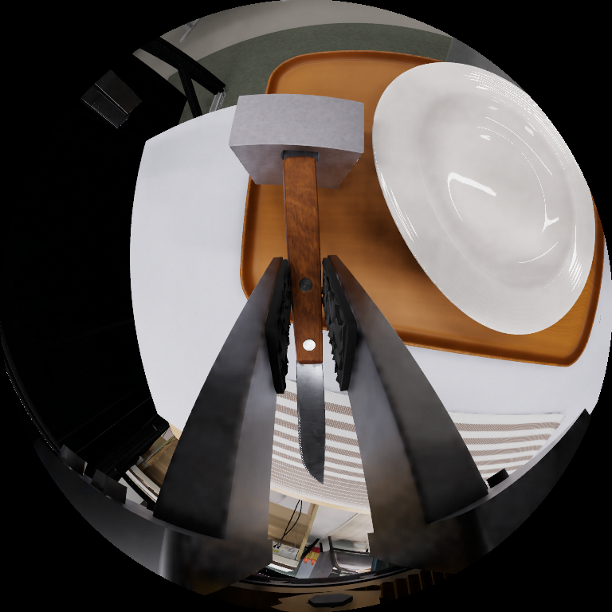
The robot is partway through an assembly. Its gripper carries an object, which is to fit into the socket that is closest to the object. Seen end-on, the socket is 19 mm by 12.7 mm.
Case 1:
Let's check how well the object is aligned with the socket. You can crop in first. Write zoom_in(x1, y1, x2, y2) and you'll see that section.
zoom_in(220, 80, 380, 240)
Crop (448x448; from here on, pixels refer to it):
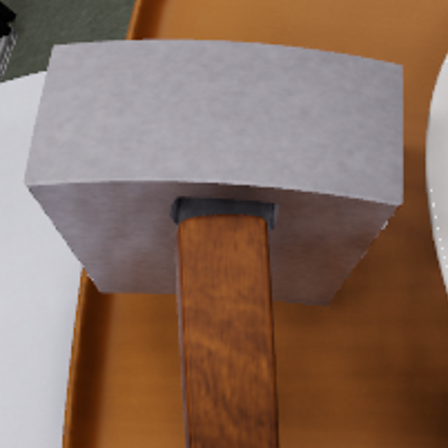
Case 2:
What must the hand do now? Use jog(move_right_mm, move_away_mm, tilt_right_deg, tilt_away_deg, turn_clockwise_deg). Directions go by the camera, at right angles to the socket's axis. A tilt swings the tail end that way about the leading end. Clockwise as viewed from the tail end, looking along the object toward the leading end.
jog(0.4, 1.8, -7, 7, 2)
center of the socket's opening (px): (222, 213)
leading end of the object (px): (219, 225)
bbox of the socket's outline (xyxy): [170, 196, 278, 229]
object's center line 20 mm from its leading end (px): (225, 326)
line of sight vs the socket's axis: 65 deg
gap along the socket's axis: 3 mm
